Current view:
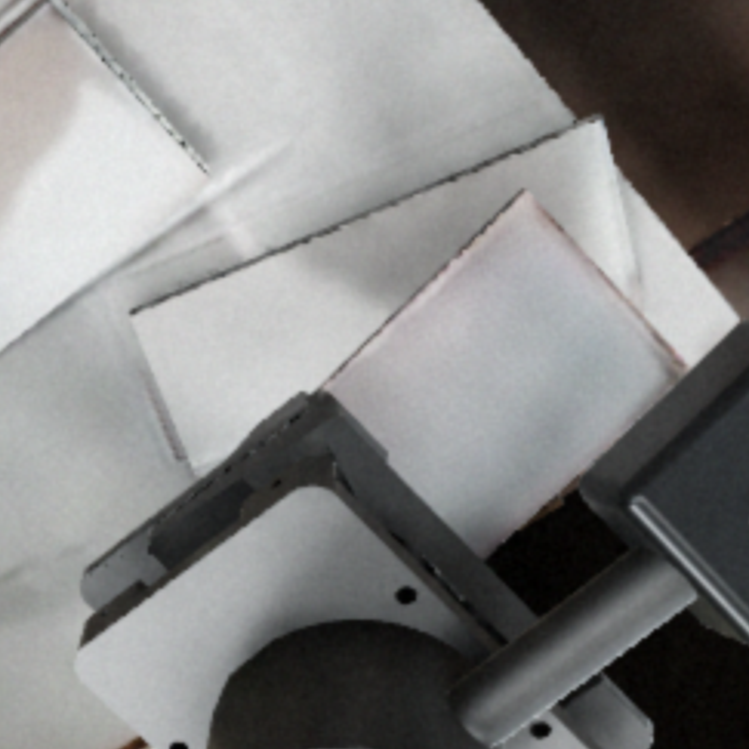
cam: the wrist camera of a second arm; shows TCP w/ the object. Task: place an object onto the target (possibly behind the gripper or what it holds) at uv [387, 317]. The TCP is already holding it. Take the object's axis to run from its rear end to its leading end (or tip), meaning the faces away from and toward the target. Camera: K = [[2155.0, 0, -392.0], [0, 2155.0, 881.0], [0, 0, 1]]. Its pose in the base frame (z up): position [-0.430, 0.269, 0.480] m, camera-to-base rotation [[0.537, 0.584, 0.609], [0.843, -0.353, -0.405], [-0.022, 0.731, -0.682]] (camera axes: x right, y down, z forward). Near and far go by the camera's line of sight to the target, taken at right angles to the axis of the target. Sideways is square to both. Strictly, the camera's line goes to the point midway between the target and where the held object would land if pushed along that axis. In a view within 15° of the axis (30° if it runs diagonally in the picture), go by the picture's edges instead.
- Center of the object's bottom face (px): (410,463)
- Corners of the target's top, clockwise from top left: (127,315), (604,116), (648,319), (200,491)
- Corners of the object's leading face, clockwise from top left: (144,555), (522,187), (688,366), (310,710)
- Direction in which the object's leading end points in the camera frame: [0.02, -0.44, 0.90]
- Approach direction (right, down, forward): [0.02, -0.73, 0.68]
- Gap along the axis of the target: 52.2 mm
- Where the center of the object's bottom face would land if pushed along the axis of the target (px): (362,340)
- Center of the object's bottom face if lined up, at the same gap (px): (437,440)

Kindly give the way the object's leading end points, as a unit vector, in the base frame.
[0.31, -0.19, -0.93]

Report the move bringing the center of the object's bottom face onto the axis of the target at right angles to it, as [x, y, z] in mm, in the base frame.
[-3.1, 7.3, 0.0]

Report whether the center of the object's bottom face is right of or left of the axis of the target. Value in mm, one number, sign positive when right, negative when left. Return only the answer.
-7.3

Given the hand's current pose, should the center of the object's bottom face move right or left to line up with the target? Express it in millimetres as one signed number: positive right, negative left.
7.3

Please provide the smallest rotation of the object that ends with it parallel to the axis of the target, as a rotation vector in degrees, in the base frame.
[11, 18, 0]

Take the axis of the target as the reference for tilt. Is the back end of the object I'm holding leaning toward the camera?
Yes.

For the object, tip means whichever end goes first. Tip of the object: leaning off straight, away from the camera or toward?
Away

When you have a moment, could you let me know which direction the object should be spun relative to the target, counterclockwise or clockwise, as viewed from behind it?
Clockwise

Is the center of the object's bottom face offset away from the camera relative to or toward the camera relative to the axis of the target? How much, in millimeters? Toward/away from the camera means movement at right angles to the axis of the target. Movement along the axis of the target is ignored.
3.3 mm away

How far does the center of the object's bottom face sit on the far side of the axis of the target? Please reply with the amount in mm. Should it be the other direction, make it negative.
3.3

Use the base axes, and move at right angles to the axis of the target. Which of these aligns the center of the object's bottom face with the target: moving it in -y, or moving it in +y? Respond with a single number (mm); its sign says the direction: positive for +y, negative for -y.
7.3

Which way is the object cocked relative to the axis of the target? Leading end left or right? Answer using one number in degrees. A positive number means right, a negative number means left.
-11

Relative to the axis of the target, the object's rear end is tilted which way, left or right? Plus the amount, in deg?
11° right
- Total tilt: 21°
